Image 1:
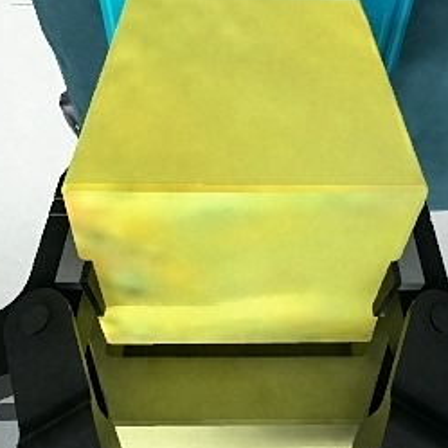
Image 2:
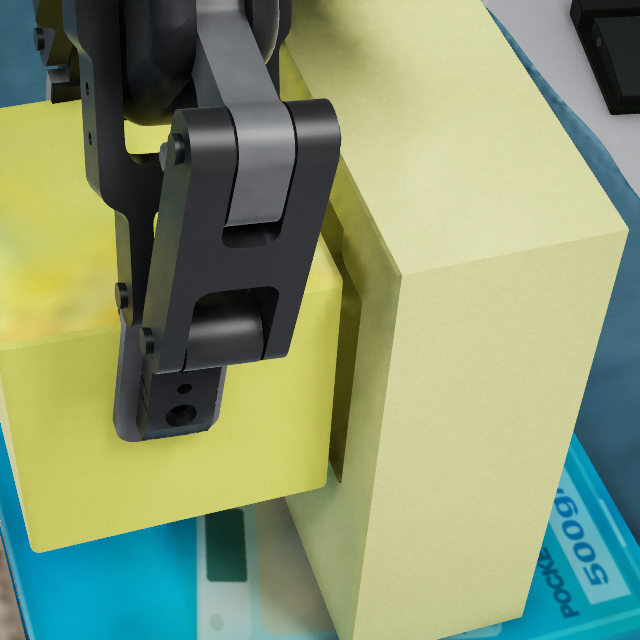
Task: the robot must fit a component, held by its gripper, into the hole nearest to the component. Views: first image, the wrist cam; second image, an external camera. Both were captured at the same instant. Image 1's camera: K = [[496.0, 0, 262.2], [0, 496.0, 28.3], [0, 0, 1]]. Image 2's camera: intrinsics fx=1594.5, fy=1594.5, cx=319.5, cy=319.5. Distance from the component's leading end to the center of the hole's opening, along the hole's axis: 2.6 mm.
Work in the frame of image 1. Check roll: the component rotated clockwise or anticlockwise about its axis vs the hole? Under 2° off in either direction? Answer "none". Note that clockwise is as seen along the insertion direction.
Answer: none
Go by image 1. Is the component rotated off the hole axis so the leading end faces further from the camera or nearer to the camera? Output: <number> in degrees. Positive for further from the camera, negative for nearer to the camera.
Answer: -1
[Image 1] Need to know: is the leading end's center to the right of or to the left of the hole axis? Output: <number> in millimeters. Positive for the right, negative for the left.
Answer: -0.2
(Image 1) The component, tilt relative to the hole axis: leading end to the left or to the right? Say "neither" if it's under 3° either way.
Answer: neither
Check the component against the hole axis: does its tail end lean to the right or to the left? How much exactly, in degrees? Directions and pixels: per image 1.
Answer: 0°
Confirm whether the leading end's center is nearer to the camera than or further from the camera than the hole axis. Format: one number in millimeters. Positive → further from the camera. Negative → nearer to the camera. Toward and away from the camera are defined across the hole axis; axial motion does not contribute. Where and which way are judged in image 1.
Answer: 0.4
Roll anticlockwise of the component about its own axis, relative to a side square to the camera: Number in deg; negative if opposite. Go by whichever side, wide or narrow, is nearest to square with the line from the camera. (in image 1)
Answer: 2
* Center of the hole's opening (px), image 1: (241, 233)
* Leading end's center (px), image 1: (241, 228)
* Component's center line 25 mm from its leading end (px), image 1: (243, 181)
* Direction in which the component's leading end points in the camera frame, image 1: [-0.05, 0.81, 0.59]
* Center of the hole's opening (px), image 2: (300, 272)
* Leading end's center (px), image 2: (289, 276)
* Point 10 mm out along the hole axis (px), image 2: (258, 281)
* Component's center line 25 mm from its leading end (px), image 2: (184, 298)
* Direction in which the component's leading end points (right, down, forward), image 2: [0.95, -0.21, 0.23]
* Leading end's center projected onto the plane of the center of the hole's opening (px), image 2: (300, 274)
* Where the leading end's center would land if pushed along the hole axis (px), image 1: (240, 232)
